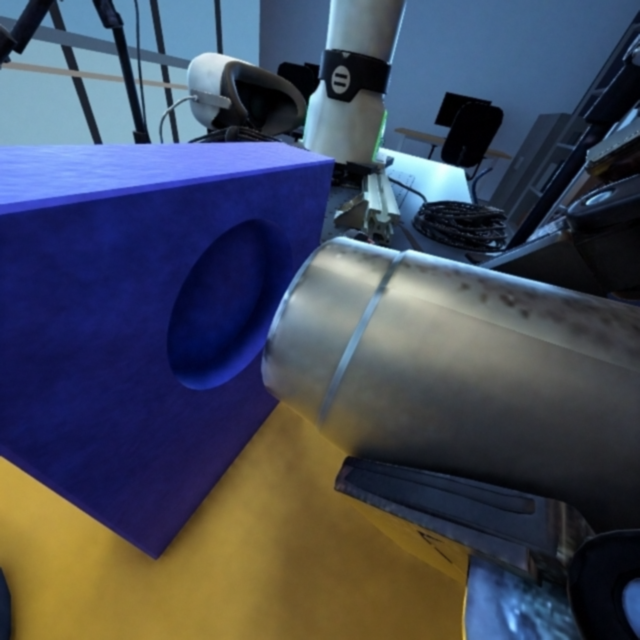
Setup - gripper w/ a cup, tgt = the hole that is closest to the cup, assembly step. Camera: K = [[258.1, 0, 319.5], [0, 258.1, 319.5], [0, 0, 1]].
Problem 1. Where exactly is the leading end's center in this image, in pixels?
[307, 316]
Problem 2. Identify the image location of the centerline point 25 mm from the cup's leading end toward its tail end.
[384, 354]
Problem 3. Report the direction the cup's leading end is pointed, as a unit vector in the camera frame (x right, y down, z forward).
[-0.87, -0.43, 0.24]
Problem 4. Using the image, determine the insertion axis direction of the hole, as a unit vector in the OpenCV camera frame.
[-0.87, -0.42, 0.25]
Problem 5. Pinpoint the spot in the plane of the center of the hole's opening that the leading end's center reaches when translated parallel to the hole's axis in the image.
[262, 294]
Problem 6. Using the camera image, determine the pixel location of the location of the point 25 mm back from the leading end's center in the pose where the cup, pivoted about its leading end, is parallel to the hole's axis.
[384, 354]
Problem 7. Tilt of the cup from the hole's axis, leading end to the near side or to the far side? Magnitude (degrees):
1° to the near side
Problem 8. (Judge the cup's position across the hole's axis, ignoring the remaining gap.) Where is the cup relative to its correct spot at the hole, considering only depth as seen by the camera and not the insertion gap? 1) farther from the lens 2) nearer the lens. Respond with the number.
1
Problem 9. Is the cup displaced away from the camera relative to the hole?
Yes
